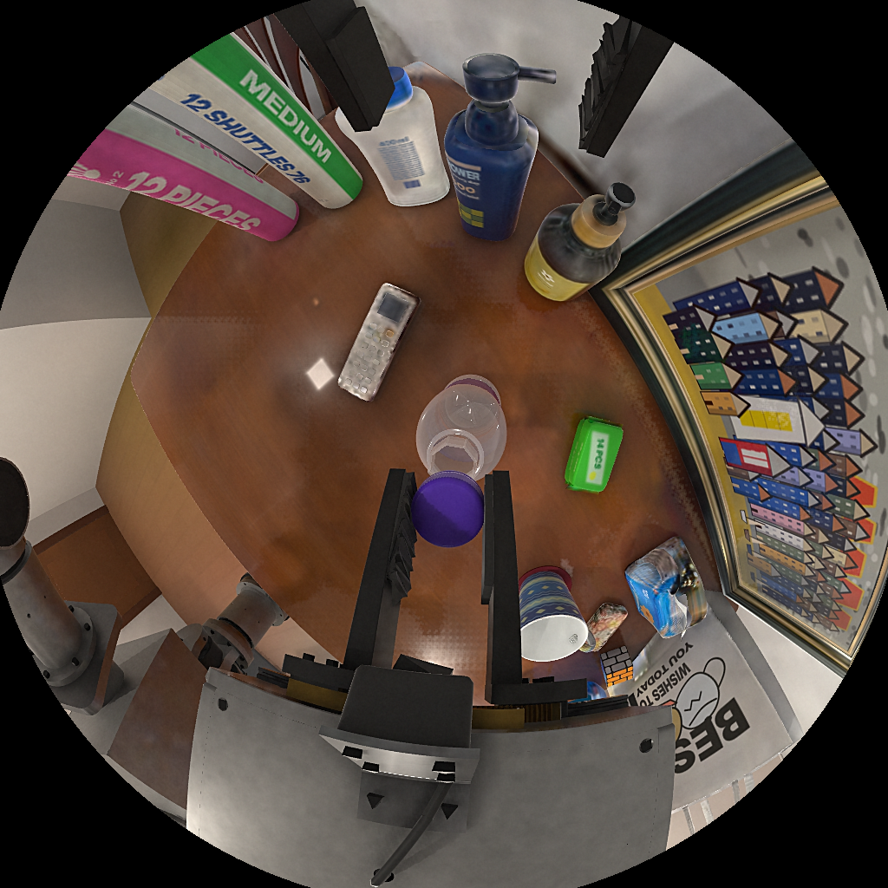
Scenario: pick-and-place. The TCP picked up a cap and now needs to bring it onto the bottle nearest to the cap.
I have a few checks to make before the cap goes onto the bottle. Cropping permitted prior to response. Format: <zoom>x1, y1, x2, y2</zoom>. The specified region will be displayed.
<zoom>370, 400, 520, 550</zoom>
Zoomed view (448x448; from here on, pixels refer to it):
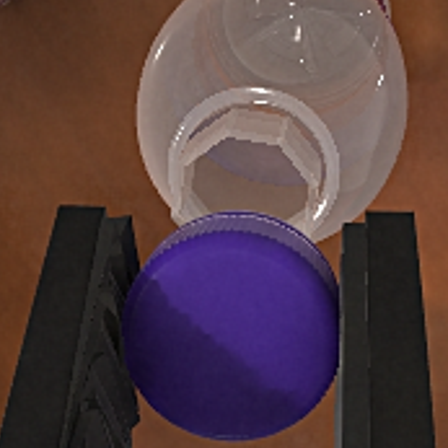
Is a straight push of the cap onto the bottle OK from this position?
No. Tilt the cap's rear end 10 degrees to the far side, pivoting on its leading end. Shift the cap 3.6 mm left and 9.7 mm to the near side. Then push it straight on.
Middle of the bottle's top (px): (243, 201)
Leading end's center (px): (239, 308)
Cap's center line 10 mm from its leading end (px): (233, 328)
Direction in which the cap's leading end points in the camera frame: [0.09, -0.10, 0.99]
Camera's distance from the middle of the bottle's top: 15.4 cm
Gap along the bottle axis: 18.0 mm
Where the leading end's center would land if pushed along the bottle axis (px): (250, 260)
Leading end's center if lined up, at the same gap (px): (230, 243)
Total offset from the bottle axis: 10.3 mm
